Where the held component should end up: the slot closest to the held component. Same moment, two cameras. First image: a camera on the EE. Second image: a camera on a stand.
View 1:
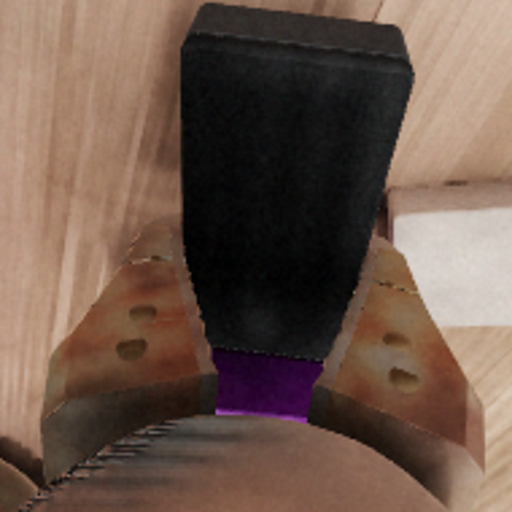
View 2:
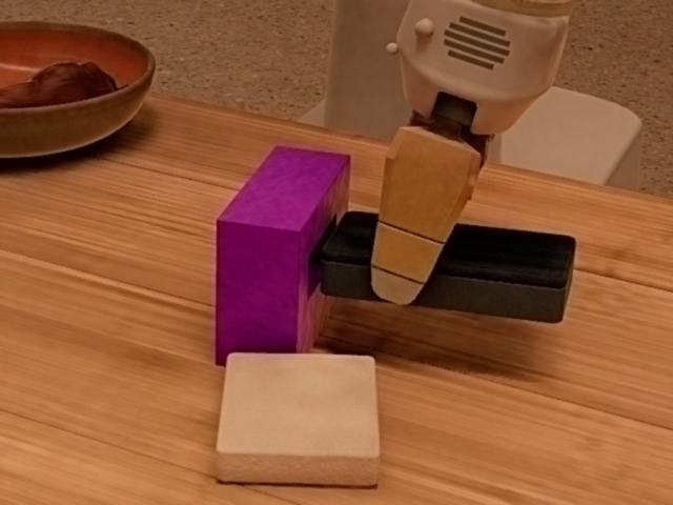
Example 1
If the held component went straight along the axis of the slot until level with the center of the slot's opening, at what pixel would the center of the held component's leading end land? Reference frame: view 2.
[323, 249]

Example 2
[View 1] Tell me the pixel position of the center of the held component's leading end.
[263, 325]

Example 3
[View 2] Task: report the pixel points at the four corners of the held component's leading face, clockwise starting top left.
[344, 210], [342, 252], [318, 293], [319, 249]

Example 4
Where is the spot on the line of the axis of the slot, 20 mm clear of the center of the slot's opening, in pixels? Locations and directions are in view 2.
[357, 261]

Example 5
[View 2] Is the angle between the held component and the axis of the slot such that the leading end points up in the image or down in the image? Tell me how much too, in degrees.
1 deg down

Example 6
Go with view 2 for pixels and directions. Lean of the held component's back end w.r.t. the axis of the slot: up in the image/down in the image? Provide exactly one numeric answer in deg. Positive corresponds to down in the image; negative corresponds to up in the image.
-1

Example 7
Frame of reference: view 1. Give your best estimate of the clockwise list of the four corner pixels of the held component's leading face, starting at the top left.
[198, 291], [333, 308], [335, 364], [186, 345]

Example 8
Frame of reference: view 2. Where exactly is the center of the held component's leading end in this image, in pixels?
[331, 251]

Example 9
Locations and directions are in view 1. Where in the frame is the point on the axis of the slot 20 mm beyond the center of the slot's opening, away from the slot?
[274, 296]

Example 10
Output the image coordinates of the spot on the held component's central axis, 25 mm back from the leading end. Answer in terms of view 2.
[376, 256]

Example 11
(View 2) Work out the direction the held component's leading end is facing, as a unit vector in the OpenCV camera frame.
[-0.97, -0.12, 0.20]

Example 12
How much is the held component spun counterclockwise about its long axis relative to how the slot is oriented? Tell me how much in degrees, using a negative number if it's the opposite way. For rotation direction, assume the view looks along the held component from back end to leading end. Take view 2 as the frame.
-1

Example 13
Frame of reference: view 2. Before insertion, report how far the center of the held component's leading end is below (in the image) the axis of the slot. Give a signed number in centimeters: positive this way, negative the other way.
-0.4

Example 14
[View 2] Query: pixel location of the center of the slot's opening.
[322, 256]

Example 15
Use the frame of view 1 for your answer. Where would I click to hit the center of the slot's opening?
[269, 327]

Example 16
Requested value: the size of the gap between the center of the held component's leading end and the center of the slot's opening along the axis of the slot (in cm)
0.5

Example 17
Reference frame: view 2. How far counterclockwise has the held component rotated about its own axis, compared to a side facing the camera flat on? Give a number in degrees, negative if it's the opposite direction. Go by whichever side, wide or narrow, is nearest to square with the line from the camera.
24

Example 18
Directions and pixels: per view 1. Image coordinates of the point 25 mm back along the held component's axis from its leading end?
[268, 286]

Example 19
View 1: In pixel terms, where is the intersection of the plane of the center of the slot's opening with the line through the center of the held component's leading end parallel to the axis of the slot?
[262, 332]

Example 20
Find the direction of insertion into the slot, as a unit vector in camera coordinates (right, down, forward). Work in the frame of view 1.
[-0.09, 0.81, 0.58]

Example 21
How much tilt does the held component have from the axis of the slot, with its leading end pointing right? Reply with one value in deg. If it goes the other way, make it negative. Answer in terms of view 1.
1
